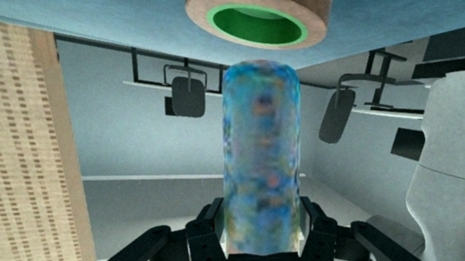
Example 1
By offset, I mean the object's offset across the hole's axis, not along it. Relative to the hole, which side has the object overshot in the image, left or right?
Right

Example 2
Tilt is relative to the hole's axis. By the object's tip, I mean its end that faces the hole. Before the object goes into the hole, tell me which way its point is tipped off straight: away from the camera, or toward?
Away

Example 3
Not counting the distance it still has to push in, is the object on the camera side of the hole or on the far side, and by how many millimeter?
On the camera side, 6 mm.

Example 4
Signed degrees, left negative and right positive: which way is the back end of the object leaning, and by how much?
+5.8°

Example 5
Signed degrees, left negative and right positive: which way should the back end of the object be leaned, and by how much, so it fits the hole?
-5.8°

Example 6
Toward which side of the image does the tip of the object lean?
Left
